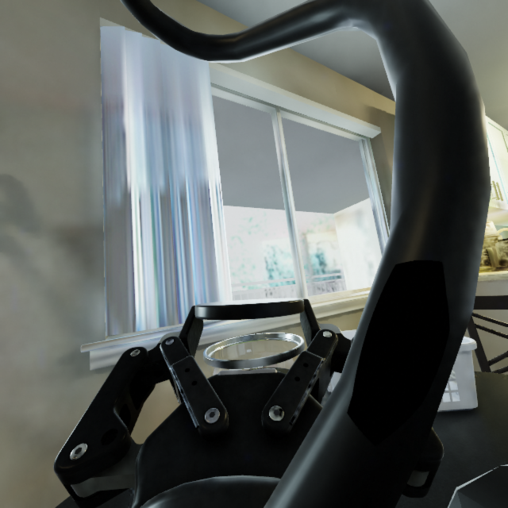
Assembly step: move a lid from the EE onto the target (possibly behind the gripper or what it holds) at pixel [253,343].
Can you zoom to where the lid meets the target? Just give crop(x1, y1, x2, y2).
crop(130, 200, 350, 420)
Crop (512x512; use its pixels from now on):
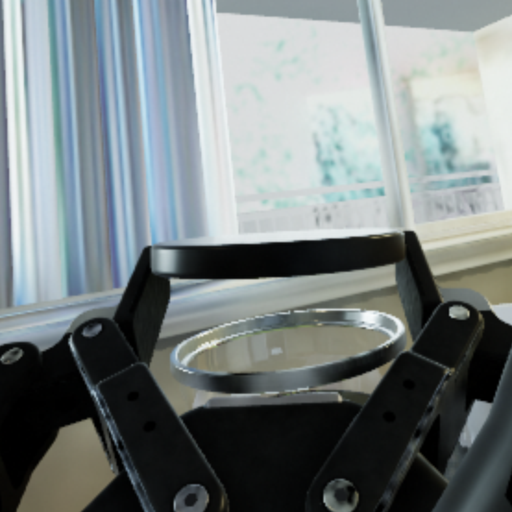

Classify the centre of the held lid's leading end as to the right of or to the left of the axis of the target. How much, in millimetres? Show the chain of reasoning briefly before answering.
Leading end at [279, 263], target at [287, 335]
Gap along the axis ≈ 23.4 mm
Pushed straight on, it lands at [288, 337]
Its miss has a component of 0.0 px to the right
Scale that way ≈ 3.08 px/mm
Offset = 0.0 / 3.08 = 0.0 mm
So: 0.0 mm

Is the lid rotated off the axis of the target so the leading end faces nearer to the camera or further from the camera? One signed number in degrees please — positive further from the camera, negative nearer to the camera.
-1
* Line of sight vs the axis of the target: 77°
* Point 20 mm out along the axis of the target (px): [280, 272]
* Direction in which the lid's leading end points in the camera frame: [0.06, 0.98, -0.17]
